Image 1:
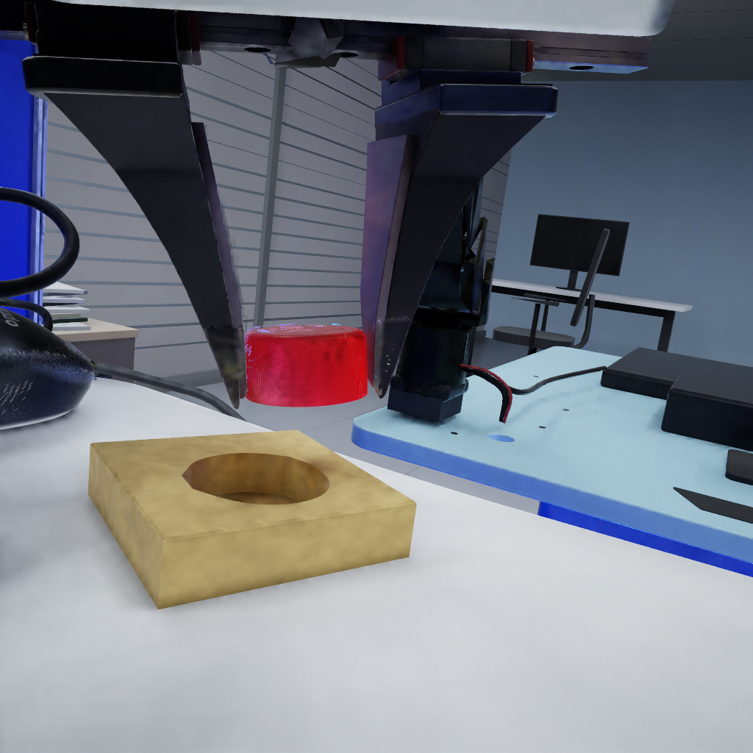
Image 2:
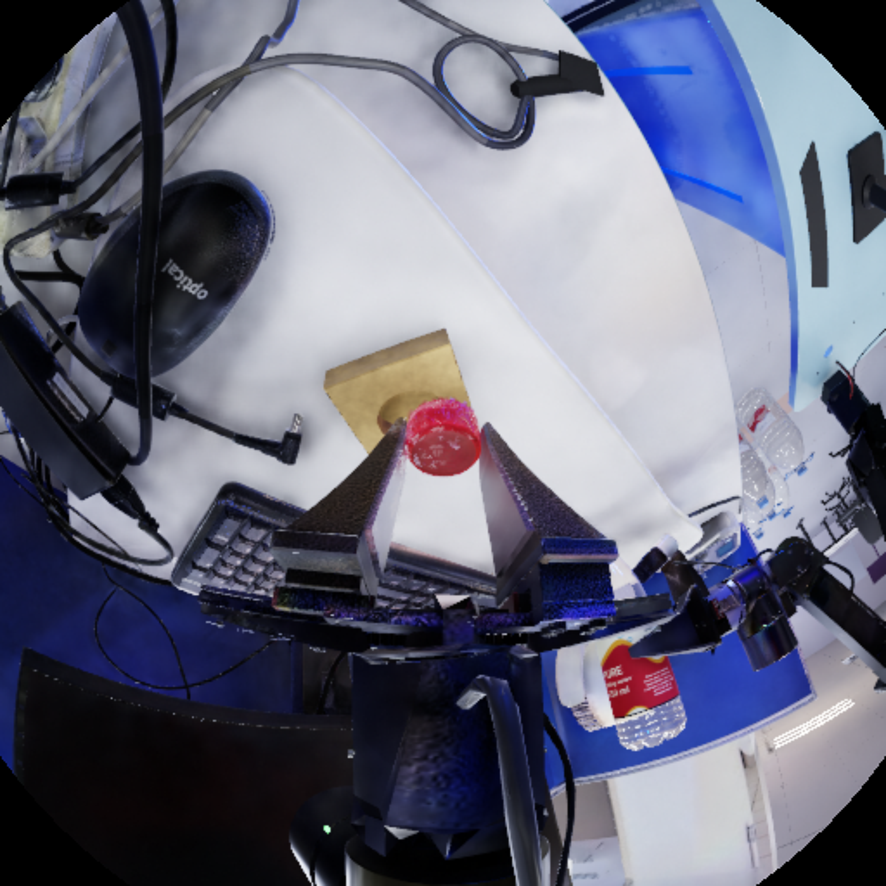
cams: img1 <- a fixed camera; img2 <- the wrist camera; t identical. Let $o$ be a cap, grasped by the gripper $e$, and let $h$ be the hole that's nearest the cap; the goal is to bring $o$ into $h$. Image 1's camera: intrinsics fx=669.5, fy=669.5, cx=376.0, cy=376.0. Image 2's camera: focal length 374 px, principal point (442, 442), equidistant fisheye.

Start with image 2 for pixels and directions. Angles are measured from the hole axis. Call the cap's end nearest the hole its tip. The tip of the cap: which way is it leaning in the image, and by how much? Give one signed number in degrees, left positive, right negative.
-6.5°
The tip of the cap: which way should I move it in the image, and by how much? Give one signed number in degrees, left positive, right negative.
6.5°
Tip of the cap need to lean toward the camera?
Yes
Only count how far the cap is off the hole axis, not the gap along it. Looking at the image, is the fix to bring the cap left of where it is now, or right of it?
The fix is to bring it left.
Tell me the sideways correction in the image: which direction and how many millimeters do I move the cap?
Left, 13 mm
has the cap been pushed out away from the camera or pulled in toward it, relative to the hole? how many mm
pulled in toward the camera, 10 mm
